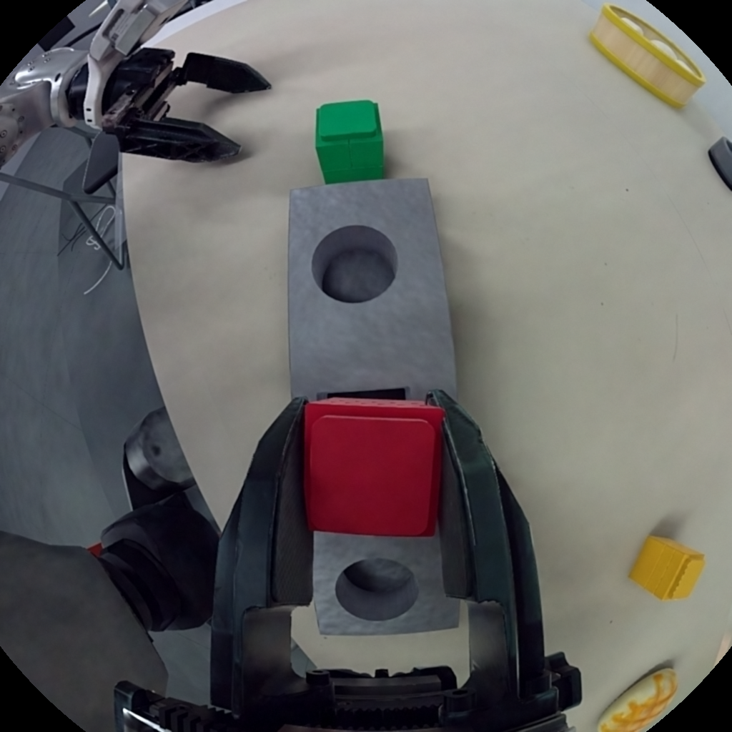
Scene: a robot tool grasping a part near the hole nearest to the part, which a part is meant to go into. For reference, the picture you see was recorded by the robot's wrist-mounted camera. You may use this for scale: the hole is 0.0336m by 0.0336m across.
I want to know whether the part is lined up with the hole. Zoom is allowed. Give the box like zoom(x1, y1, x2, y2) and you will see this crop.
zoom(320, 330, 520, 530)
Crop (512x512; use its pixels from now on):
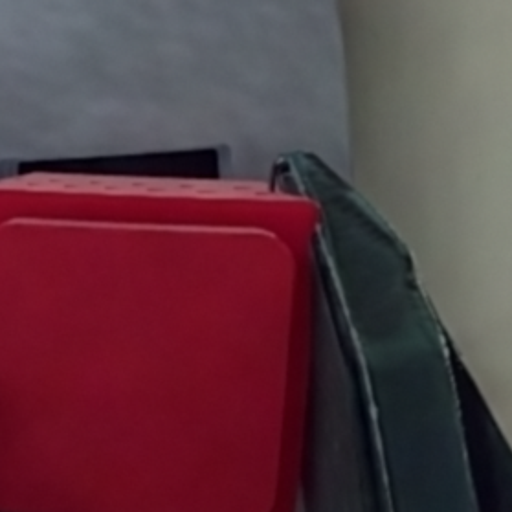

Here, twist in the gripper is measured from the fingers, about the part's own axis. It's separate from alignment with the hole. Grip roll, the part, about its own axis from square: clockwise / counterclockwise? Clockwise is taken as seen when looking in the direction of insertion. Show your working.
Across its leading end, its midline runs from (26,288) to (260,298)
Square in the fingers, that would run from (26,299) to (260,287)
So it's rolled about 5° clockwise
Answer: Clockwise

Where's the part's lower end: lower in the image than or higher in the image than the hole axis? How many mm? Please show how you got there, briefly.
Leading end at (143,294), hole at (116,272)
Gap along the axis ≈ 2.5 mm
Pushed straight in, it lands at (143,292)
Its miss has a component of 19.1 px down in the image
Scale that way ≈ 7.12 px/mm
Offset = 19.1 / 7.12 = 2.7 mm
Answer: 2.7 mm lower

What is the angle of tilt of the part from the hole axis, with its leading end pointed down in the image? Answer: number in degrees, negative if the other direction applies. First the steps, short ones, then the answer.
Leading end at (143,294)
30 mm back along its center line: (135,349)
If it were straight, that would be at (138,340)
The difference has a component of 9.0 px down in the image
At about 9.75 px/mm, that's 9.0 / 9.75 = 0.9 mm
Its back end leans asin(0.9 / 30) = 2° that way, so its leading end points up in the image
Answer: -2

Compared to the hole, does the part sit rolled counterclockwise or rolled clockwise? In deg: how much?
6 degrees clockwise

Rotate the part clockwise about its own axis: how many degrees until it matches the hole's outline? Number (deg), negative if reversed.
-6
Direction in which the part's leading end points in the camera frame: [0.06, 0.07, 1.00]
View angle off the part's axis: 11 degrees
